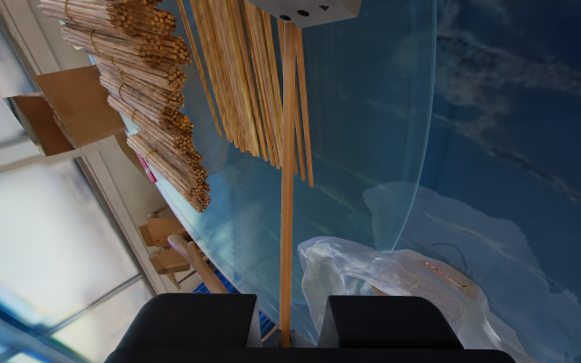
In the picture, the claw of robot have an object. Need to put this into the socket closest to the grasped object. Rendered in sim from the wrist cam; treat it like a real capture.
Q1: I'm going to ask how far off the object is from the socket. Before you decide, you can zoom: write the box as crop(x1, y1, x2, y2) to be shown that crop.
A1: crop(230, 0, 330, 100)
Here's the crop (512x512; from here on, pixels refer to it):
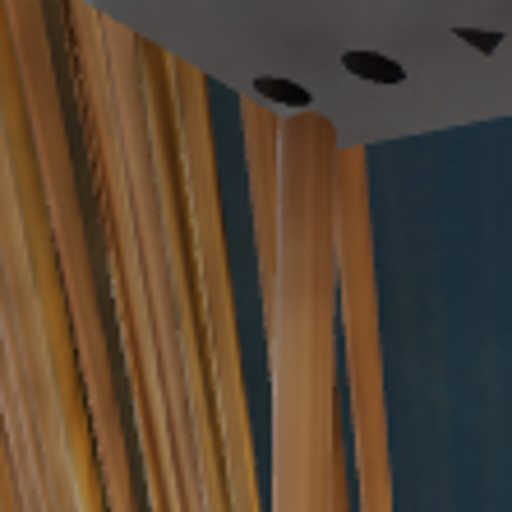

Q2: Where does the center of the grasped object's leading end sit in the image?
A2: [307, 130]

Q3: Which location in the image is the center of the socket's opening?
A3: [373, 67]

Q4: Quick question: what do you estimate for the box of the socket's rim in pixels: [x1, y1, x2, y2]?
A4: [341, 50, 405, 83]

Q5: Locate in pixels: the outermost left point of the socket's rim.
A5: [341, 57]

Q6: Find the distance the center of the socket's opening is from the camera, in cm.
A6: 20.0 cm

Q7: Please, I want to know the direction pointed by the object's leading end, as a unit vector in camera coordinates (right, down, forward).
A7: [0.02, -0.99, 0.14]

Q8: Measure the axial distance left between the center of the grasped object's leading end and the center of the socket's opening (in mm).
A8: 8.8 mm

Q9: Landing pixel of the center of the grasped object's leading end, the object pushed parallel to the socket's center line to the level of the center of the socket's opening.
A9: [325, 53]

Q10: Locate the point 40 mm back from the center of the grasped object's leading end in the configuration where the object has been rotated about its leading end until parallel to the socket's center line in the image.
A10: [233, 463]

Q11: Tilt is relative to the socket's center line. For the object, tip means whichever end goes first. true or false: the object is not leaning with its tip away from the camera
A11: false

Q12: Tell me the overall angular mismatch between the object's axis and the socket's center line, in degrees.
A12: 22.1°
